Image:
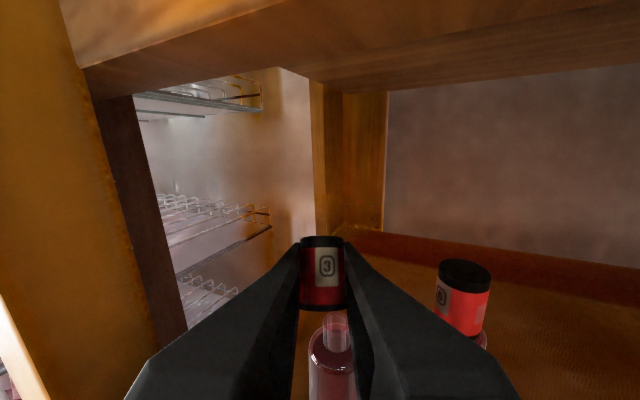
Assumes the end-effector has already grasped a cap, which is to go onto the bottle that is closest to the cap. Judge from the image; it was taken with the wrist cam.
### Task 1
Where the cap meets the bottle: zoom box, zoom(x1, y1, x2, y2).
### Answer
zoom(230, 210, 400, 380)
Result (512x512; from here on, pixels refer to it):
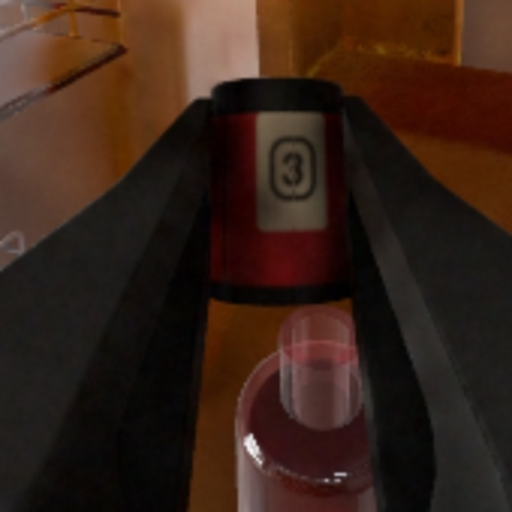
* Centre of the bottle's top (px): (320, 335)
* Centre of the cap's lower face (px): (279, 294)
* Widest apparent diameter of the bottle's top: 84 px
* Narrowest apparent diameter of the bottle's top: 65 px
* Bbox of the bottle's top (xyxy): [278, 304, 362, 370]
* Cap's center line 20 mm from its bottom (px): (278, 158)
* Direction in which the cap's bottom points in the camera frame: [0.01, 0.96, -0.29]
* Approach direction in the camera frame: [0.03, 0.96, 0.27]
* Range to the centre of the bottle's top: 12.4 cm
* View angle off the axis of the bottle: 46.5°
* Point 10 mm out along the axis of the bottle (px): (320, 281)
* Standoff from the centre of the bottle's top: 8.1 mm
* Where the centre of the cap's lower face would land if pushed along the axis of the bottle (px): (281, 337)
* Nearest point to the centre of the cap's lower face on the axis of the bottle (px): (320, 292)
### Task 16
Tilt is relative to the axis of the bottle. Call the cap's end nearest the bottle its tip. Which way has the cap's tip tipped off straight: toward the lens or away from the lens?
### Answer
Toward the lens, by 32.8°.
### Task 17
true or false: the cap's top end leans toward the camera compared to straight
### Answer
false
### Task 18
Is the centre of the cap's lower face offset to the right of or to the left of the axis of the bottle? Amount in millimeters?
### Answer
Left, 6.2 mm
